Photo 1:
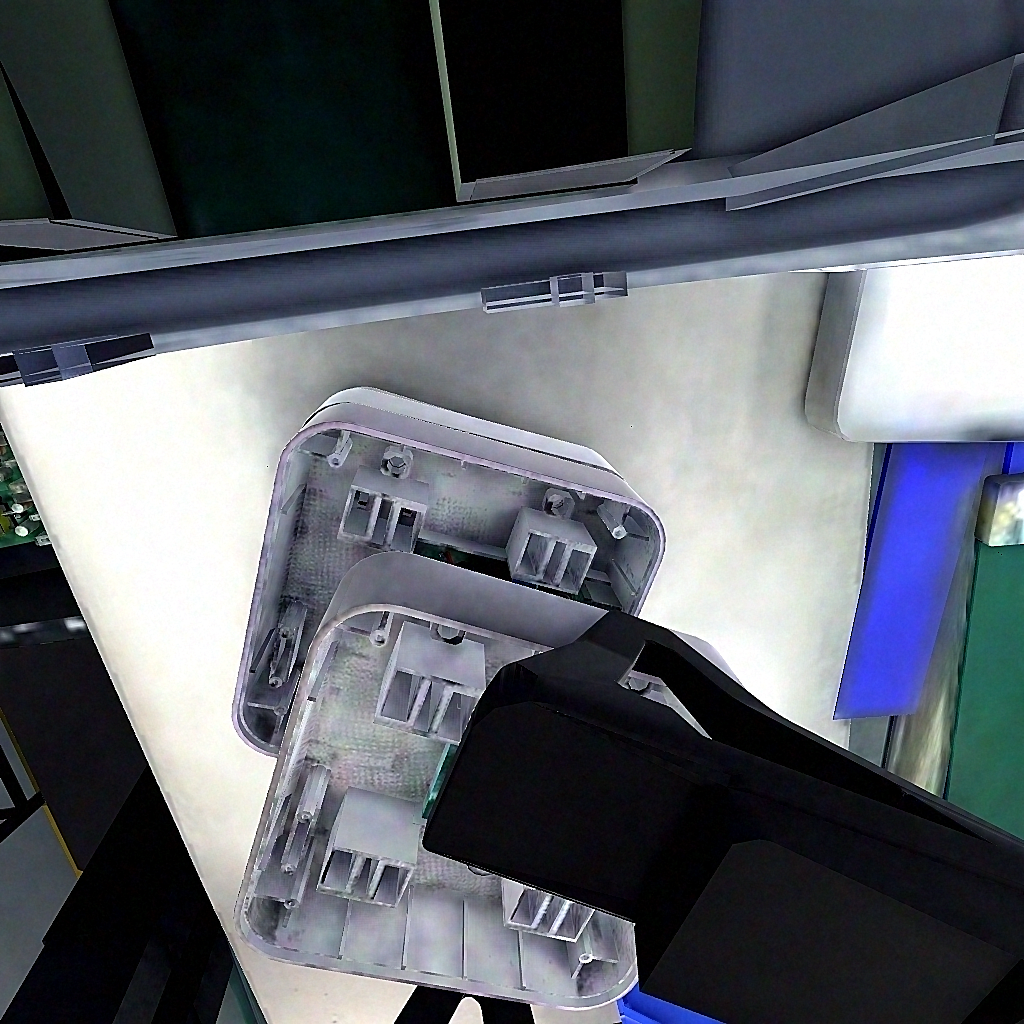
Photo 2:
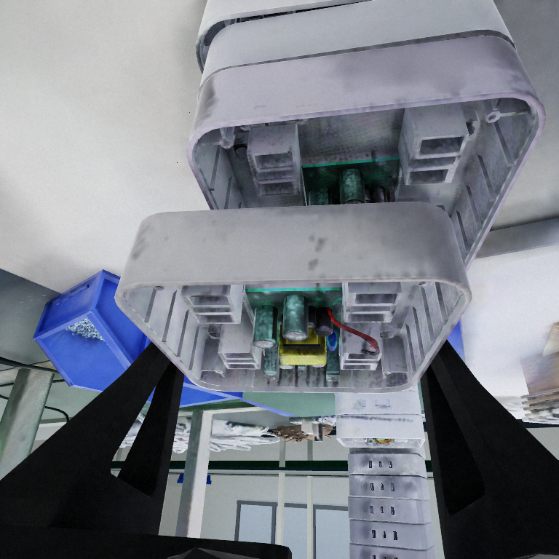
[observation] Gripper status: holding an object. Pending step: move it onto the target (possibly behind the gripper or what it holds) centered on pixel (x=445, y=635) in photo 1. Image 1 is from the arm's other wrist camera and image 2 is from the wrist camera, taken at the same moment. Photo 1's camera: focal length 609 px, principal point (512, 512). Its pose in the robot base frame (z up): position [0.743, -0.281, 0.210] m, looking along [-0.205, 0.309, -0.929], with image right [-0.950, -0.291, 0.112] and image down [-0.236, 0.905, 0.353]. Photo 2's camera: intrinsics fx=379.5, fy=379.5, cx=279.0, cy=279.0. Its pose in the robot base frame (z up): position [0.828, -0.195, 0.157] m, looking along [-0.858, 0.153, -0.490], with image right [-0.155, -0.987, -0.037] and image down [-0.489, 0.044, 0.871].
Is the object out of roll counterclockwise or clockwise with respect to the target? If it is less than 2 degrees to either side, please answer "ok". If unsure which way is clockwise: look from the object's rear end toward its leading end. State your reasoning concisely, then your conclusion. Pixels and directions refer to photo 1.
Across its leading end, its midline runs from (301, 711) to (663, 797)
Matched to the target, that would run from (299, 718) to (667, 791)
So it's rolled about 3° clockwise
=> clockwise

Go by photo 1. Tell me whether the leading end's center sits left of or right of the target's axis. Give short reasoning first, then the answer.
Leading end at (492, 756), target at (445, 635)
Gap along the axis ≈ 15.7 mm
Pushed straight on, it lands at (487, 714)
Its miss has a component of 35.9 px right
Scale that way ≈ 3.85 px/mm
Offset = 35.9 / 3.85 = 9.3 mm
=> right

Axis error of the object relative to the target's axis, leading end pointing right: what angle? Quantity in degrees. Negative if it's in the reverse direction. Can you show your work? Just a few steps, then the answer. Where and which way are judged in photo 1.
Leading end at (492, 756)
10 mm back along its center line: (494, 787)
If it were straight, that would be at (496, 788)
The difference has a component of 2.0 px left
At about 4.36 px/mm, that's 2.0 / 4.36 = 0.5 mm
Its rear end leans asin(0.5 / 10) = 3° that way, so its leading end points right
=> 3

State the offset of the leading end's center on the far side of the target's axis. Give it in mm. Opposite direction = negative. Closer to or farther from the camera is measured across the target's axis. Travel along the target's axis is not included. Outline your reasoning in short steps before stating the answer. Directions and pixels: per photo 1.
Photo 1: leading end at (492, 756), target at (445, 635)
Photo 2: leading end at (296, 292), target at (352, 227)
Let g be the gap along the axis, d the offset away from photo 1's camera, and s the offset to the right in photo 1
s ≈ 9.3 mm
In photo 1 it looks 29.7 mm out along the axis: 0.53 g + 0.85 d - 0.05 s = 29.7
In photo 2 it looks 22.2 mm out along the axis: 0.8 g + 0.17 d + 0.58 s = 22.2
Solving: g = 15.5 mm, d = 25.8 mm
=> 25.8

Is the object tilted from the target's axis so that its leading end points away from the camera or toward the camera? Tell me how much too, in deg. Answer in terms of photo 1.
away, 1 degree

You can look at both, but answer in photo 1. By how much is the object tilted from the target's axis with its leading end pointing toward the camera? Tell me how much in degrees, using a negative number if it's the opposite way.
-1
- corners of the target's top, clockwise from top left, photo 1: (285, 404), (684, 510), (562, 802), (221, 752)
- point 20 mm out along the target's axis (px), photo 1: (446, 683)
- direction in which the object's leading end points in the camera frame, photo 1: [-0.07, -0.34, 0.94]
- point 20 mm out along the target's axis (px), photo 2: (355, 277)
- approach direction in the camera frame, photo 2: [0.04, -0.87, 0.49]
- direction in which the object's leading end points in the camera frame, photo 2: [0.04, -0.85, 0.53]
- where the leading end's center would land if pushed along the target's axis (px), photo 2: (296, 257)

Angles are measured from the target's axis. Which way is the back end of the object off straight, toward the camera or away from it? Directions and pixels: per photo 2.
Toward the camera, by 3°.
